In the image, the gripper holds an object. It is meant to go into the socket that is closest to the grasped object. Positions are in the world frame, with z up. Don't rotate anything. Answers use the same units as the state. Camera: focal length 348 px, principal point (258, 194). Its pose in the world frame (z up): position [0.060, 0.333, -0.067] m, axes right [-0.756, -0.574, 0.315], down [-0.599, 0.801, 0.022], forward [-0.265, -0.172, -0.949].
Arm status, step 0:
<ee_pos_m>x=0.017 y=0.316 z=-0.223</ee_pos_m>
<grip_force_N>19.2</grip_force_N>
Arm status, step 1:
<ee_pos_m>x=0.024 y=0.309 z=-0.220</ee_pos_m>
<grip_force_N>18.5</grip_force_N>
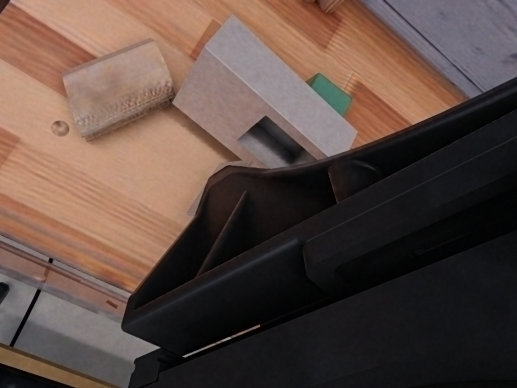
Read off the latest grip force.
18.5 N
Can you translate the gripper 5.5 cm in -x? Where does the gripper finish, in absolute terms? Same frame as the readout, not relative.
x=-0.031 y=0.309 z=-0.220
